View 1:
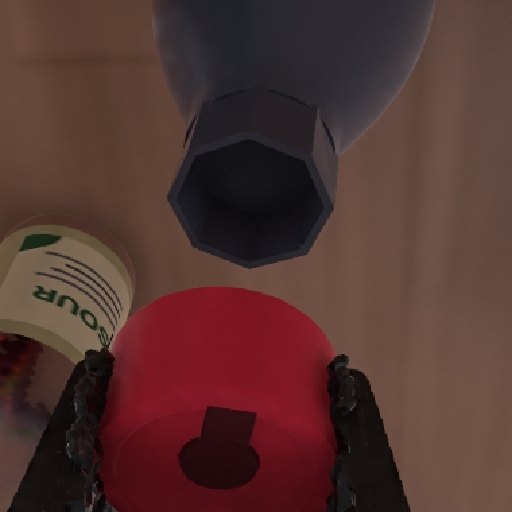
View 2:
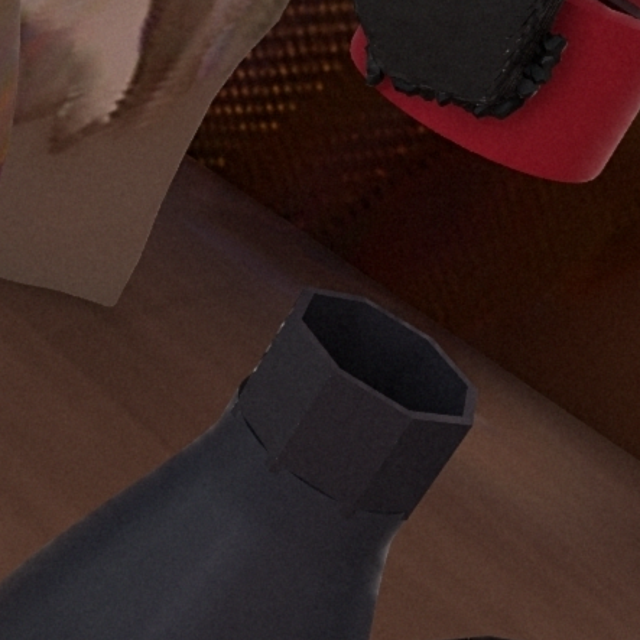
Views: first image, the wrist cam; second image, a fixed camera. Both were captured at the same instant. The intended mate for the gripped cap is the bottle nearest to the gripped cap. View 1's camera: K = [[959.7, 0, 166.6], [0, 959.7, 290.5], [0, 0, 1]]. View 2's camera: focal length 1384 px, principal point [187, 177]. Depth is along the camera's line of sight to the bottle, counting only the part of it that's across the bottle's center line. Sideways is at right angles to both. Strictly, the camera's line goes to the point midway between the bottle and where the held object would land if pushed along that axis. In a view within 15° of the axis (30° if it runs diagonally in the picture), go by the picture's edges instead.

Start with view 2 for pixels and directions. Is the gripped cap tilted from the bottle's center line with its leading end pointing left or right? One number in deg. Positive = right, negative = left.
2.7
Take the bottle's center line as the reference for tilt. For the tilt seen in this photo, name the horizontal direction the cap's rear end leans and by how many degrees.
Left, 2.7°
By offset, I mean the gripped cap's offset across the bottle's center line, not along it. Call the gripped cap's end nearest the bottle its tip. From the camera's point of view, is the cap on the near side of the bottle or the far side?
The far side.
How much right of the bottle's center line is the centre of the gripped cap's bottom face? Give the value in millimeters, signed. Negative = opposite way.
-6.8
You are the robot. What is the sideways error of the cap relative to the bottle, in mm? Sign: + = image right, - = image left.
-6.8 mm
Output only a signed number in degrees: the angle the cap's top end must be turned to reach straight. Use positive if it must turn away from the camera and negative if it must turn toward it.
4.2
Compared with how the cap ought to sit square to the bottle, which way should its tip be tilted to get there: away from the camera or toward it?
Toward it
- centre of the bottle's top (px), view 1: [249, 203]
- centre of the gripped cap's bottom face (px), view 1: [222, 370]
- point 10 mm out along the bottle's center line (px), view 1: [241, 241]
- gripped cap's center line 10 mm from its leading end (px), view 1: [218, 424]
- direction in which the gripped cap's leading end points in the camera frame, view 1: [0.10, -0.66, 0.75]
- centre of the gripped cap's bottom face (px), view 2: [473, 106]
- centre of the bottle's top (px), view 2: [386, 352]
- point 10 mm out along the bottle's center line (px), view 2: [428, 287]
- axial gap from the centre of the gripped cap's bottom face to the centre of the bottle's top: 30.7 mm
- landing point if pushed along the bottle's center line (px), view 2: [342, 315]
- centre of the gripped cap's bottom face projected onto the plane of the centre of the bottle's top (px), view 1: [248, 240]
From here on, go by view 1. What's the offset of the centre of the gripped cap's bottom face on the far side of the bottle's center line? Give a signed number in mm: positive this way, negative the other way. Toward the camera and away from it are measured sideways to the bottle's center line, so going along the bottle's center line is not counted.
7.2
